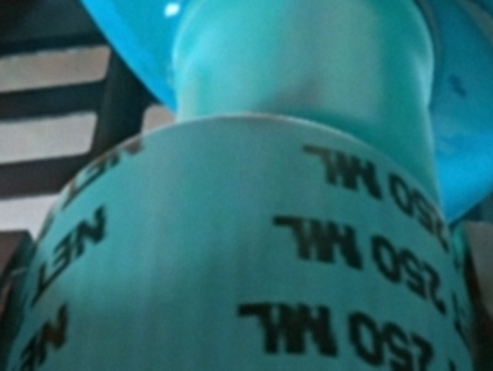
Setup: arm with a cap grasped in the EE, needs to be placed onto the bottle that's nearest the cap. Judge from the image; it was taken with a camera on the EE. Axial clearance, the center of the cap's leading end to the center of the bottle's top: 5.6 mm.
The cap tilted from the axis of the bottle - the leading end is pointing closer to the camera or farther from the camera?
Closer
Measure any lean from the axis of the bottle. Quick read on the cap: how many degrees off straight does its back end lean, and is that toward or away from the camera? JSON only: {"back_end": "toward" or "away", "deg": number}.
{"back_end": "away", "deg": 3.7}
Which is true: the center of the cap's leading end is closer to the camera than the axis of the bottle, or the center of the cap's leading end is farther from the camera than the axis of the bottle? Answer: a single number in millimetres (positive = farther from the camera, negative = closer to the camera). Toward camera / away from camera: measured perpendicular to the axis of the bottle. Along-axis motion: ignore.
-1.6
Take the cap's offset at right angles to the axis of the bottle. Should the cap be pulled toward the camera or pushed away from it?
pushed
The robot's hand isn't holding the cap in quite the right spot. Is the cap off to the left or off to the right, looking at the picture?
It's off to the left.
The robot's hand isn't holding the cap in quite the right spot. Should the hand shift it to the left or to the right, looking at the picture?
It should shift it to the right.
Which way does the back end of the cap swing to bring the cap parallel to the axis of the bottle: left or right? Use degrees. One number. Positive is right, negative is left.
-1.1
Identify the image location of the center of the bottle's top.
(302, 244)
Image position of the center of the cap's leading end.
(246, 273)
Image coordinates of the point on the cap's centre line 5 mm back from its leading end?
(244, 321)
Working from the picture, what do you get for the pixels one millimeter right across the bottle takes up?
11.8
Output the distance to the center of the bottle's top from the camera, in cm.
10.3 cm
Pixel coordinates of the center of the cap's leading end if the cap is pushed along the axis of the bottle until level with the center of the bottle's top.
(249, 227)
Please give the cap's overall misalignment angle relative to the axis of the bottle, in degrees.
3.8
